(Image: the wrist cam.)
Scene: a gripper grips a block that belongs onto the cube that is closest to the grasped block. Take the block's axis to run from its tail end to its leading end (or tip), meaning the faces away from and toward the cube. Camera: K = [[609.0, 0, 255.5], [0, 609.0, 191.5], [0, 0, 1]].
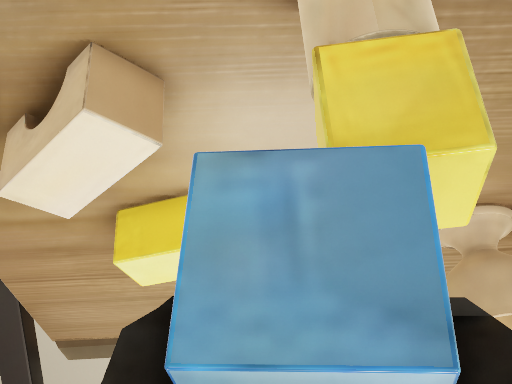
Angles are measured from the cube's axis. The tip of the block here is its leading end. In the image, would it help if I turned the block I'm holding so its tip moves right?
No

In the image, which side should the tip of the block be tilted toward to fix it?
Left

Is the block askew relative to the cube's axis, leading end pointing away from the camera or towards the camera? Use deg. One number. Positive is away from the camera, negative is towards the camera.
+8

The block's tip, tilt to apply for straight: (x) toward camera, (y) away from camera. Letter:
x

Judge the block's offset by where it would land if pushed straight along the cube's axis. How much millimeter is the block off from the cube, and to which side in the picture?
18 mm to the left

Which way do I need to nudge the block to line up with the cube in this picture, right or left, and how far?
Right, 18 mm

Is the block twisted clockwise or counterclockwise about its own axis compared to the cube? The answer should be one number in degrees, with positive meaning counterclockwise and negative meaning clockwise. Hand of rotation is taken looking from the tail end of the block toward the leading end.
-1

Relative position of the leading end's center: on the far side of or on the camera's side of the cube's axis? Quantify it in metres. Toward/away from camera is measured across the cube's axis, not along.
camera's side, 0.011 m

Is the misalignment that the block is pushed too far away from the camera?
No
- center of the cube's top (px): (405, 200)
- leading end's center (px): (315, 269)
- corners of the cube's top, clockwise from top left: (326, 166), (501, 145), (470, 227), (330, 242)
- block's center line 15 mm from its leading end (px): (315, 354)
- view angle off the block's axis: 59 deg
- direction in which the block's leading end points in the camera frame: [0.06, -0.79, 0.62]
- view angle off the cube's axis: 61 deg
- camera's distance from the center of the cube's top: 12.0 cm
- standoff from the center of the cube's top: 0.016 m
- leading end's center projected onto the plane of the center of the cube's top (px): (305, 187)
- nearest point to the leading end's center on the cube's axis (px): (422, 278)
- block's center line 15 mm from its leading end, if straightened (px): (326, 358)
